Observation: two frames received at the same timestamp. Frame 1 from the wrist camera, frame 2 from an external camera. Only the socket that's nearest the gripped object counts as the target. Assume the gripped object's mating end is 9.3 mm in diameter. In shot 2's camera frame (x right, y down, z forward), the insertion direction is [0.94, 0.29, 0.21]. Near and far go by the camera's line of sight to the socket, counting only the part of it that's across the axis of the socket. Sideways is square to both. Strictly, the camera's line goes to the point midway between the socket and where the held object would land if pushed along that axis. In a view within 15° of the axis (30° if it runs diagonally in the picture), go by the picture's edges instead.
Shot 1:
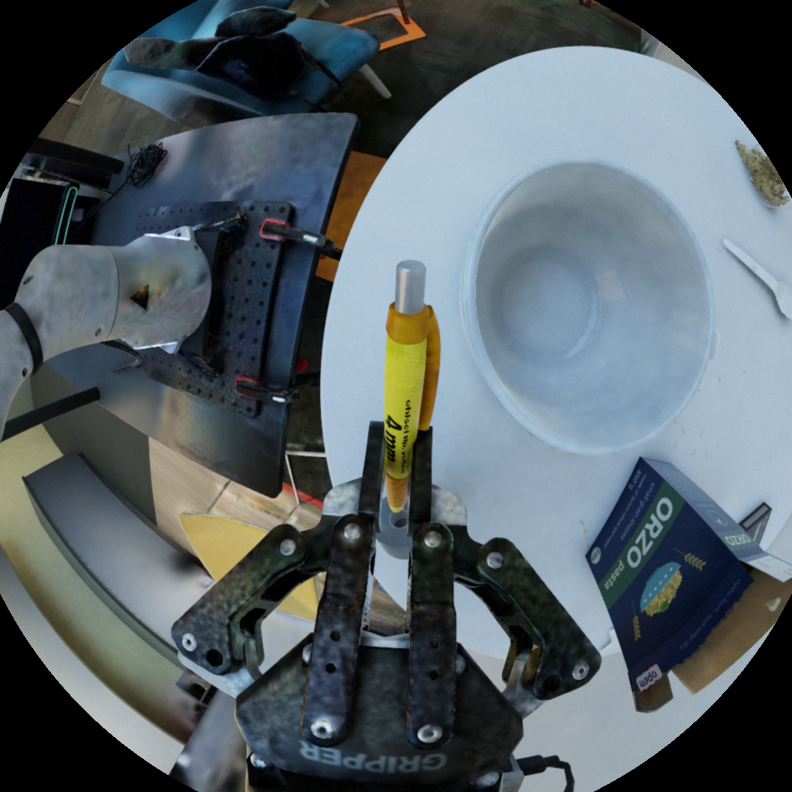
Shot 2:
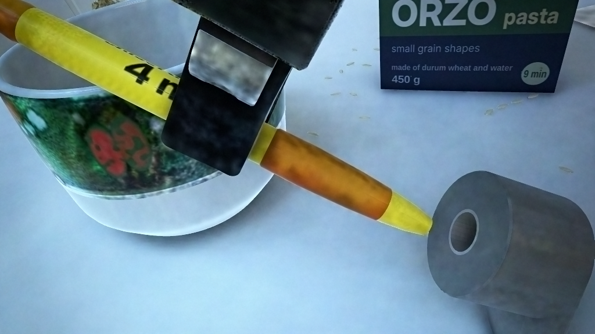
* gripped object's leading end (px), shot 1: (396, 508)
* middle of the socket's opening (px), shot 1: (399, 518)
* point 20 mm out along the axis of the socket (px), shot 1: (393, 504)
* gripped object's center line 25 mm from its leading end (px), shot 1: (397, 491)
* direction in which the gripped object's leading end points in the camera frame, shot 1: [-0.02, 0.67, 0.74]
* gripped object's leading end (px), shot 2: (428, 227)
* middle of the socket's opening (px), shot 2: (463, 231)
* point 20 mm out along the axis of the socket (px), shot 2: (401, 213)
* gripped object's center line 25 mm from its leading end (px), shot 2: (350, 188)
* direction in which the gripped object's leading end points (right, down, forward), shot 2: [0.89, 0.45, 0.08]
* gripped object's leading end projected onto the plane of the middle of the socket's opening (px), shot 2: (460, 236)
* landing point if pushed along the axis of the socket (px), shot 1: (399, 516)

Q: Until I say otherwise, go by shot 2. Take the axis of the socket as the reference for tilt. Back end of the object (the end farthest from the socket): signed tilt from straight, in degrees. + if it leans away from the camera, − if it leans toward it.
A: 7°

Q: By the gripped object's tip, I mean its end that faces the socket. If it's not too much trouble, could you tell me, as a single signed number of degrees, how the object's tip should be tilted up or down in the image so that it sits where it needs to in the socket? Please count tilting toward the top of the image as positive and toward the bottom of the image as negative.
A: +10°

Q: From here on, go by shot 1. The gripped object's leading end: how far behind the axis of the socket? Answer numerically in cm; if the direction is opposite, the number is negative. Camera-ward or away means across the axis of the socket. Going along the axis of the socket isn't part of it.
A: 0.17

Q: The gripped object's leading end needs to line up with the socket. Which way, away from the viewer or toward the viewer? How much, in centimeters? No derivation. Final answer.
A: 0.17 cm toward
